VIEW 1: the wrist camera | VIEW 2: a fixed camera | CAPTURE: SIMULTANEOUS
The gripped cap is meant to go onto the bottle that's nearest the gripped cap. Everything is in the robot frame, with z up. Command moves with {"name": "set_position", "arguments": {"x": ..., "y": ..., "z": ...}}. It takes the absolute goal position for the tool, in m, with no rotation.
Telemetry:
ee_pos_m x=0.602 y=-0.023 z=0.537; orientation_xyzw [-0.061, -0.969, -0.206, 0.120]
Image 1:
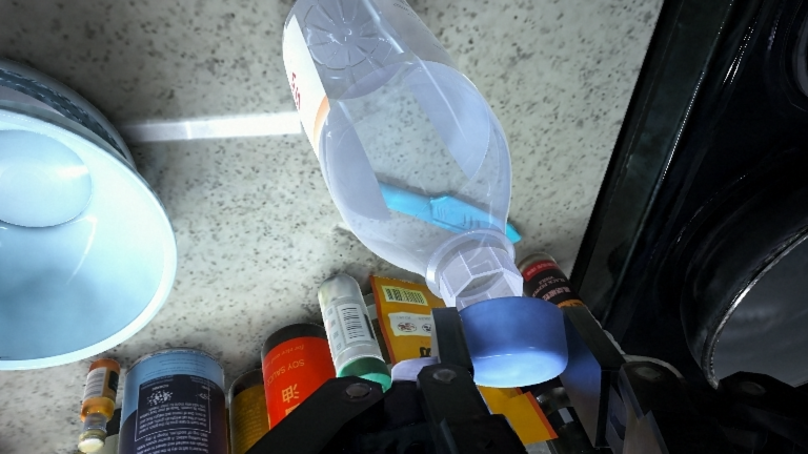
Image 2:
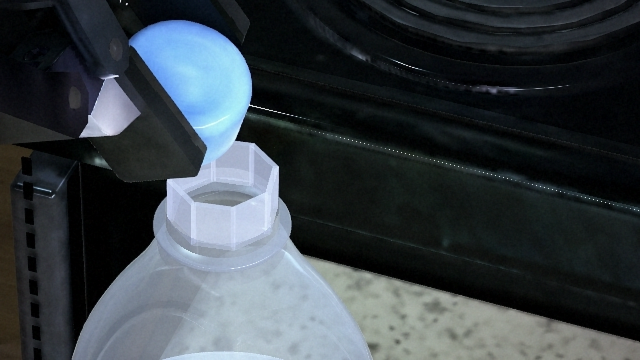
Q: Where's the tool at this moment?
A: x=0.602 y=-0.023 z=0.537
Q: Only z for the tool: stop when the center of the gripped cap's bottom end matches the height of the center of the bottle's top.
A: {"name": "set_position", "arguments": {"x": 0.602, "y": -0.023, "z": 0.517}}
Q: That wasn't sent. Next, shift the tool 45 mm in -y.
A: {"name": "set_position", "arguments": {"x": 0.602, "y": -0.068, "z": 0.537}}
